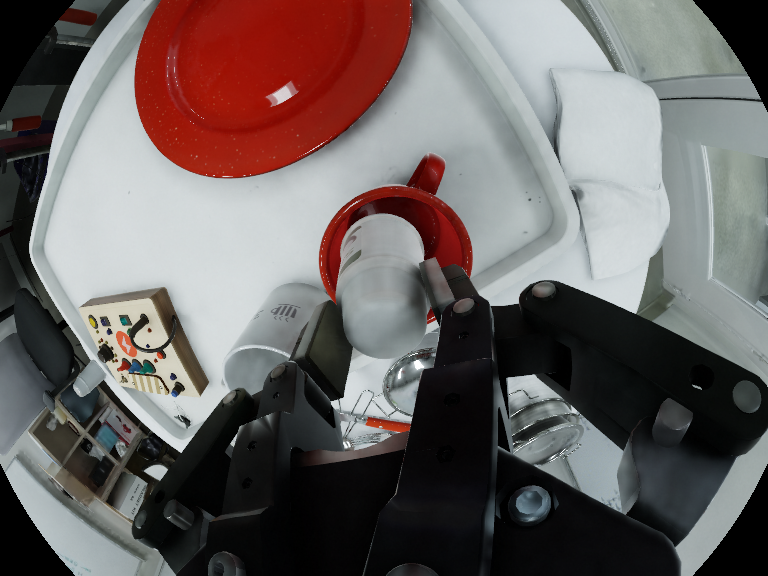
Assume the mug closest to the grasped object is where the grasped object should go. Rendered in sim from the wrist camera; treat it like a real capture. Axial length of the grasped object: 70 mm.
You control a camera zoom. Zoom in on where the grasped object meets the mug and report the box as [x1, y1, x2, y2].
[210, 80, 540, 410]
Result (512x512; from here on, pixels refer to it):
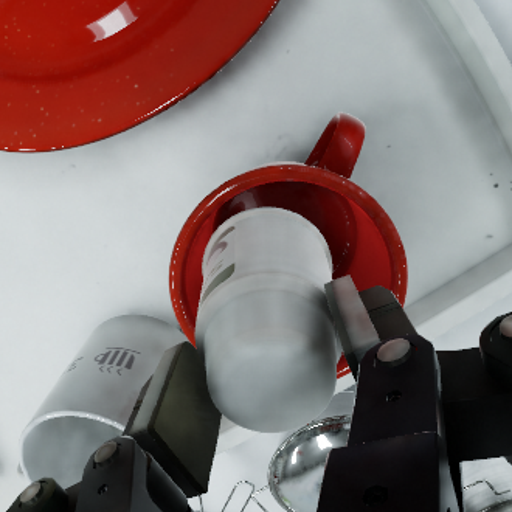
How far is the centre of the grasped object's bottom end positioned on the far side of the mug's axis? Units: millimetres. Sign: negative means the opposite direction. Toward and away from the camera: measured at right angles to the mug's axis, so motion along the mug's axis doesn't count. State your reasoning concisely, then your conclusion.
Leading end at (267, 268), mug at (289, 289)
Gap along the axis ≈ 5.5 mm
Pushed straight in, it lands at (267, 263)
Its miss has a component of 26.5 px toward the camera
Scale that way ≈ 2.56 px/mm
Offset = 26.5 / 2.56 = 10.4 mm
=> -10.4
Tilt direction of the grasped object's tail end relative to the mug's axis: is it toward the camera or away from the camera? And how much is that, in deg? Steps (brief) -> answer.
If it were straight, the grasped object would be seen about 18° from end-on
It's seen about 23° from end-on
Its tail end leans 23 - 18 = 5° away from the camera, so its leading end points toward the camera
=> away, 5°
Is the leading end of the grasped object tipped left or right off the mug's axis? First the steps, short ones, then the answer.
Leading end at (267, 268)
50 mm back along its center line: (270, 344)
If it were straight, that would be at (263, 330)
The difference has a component of 6.4 px right
At about 3.96 px/mm, that's 6.4 / 3.96 = 1.6 mm
Its tail end leans asin(1.6 / 50) = 2° that way, so its leading end points left
=> left
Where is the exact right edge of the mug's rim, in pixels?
(397, 289)
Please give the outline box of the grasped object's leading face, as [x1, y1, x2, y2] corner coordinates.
[203, 206, 331, 323]
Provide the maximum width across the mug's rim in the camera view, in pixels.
217 px
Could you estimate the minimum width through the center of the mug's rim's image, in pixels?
203 px
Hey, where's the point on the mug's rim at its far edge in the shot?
(289, 383)
